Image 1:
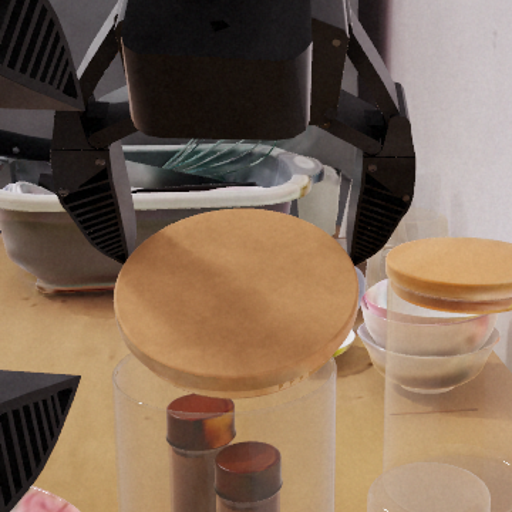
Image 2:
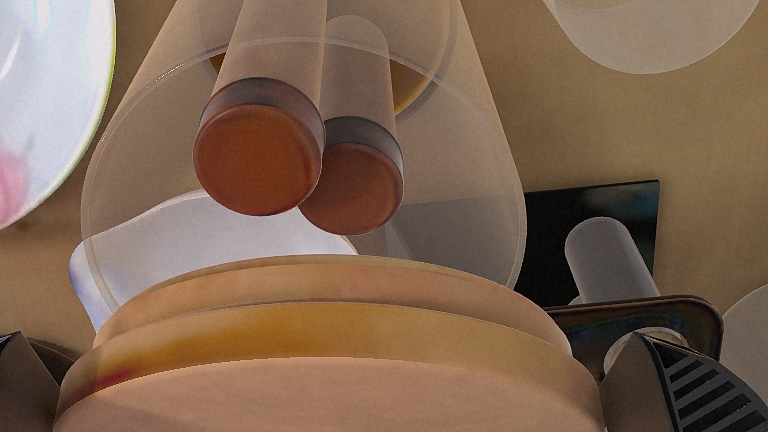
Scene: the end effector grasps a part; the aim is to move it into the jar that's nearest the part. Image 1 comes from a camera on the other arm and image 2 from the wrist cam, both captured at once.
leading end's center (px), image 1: (240, 317)
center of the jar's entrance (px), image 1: (226, 367)
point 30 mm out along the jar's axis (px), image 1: (225, 304)
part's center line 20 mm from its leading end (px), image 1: (239, 285)
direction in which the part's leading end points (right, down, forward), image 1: [-0.10, 0.75, 0.65]
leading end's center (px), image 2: (335, 361)
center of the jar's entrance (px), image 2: (306, 247)
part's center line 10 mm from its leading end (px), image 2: (334, 409)
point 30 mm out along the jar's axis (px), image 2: (299, 333)
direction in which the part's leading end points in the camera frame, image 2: [-0.01, -0.85, 0.52]
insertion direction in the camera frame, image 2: [-0.03, -0.52, 0.85]
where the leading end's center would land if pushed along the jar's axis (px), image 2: (337, 282)
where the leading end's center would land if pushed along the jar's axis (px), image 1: (241, 375)

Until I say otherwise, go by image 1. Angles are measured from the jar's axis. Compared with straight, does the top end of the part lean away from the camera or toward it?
toward

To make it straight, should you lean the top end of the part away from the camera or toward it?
away

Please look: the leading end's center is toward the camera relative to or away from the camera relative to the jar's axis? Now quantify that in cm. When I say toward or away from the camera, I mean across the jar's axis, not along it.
toward, 0.99 cm

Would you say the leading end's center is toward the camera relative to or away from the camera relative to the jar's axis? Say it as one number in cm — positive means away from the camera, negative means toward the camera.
-0.99

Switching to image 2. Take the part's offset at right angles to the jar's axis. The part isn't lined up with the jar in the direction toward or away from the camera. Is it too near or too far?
Too far

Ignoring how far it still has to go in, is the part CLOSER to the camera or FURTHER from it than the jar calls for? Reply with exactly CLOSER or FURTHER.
FURTHER
